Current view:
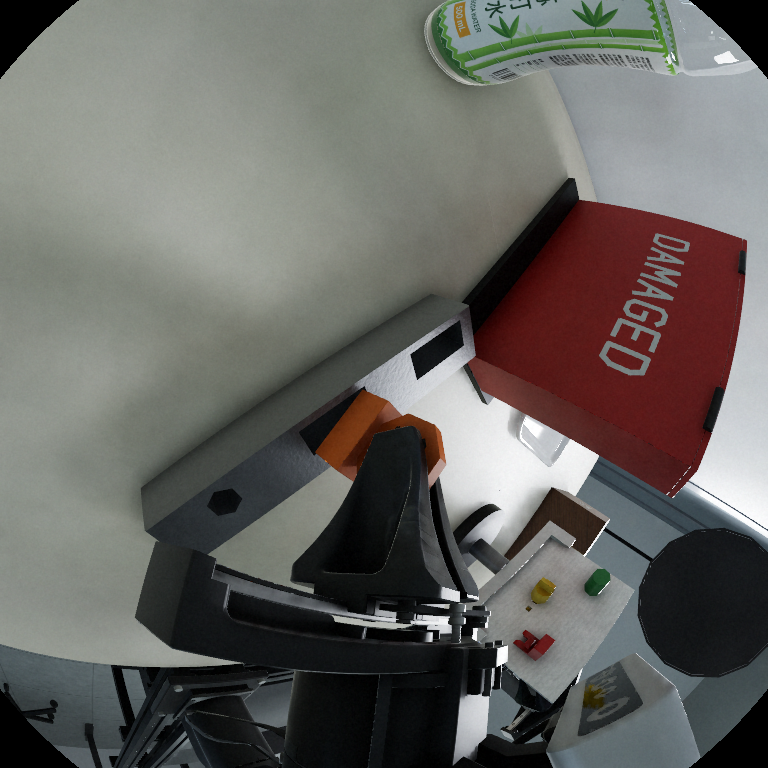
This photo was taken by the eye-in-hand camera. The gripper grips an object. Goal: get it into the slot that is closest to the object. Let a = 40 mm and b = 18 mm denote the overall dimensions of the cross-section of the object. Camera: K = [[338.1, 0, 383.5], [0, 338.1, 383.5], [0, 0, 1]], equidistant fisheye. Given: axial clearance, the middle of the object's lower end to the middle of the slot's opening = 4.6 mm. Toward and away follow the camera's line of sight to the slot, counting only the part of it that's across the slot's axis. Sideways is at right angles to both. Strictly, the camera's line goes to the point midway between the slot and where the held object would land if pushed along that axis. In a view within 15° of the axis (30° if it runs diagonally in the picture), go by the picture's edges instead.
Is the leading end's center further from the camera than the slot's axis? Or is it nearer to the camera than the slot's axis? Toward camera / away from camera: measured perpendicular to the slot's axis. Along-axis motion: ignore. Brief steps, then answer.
Leading end at (349, 429), slot at (338, 421)
Gap along the axis ≈ 4.6 mm
Pushed straight in, it lands at (344, 425)
Its miss has a component of 6.8 px further from the camera
Scale that way ≈ 1.4 px/mm
Offset = 6.8 / 1.4 = 4.9 mm
So: Further

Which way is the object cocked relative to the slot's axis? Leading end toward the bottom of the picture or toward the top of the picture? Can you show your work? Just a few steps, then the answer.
Leading end at (349, 429)
50 mm back along its center line: (416, 469)
If it were straight, that would be at (410, 486)
The difference has a component of 15.6 px toward the top of the picture
At about 2.4 px/mm, that's 15.6 / 2.4 = 6.5 mm
Its rear end leans asin(6.5 / 50) = 7° that way, so its leading end points toward the bottom of the picture
So: Down

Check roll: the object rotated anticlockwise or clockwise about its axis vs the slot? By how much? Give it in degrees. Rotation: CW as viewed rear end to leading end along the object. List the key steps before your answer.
Across its leading end, its midline runs from (325, 460) to (371, 399)
Matched to the slot, that would run from (319, 453) to (376, 406)
So it's rolled about 16° anticlockwise
So: 16° anticlockwise

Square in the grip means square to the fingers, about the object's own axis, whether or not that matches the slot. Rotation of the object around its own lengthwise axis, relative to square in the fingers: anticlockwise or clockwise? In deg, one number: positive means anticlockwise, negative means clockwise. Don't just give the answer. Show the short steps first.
Across its leading end, its midline runs from (325, 460) to (371, 399)
Square in the fingers, that would run from (325, 459) to (372, 399)
So it's rolled about 1° anticlockwise
So: +1

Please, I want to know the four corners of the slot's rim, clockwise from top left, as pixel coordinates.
(298, 432), (364, 385), (374, 411), (313, 455)

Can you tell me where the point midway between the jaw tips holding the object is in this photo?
(403, 441)

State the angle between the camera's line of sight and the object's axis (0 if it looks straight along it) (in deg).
40

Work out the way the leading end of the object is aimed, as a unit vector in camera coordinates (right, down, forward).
[-0.62, -0.23, 0.75]
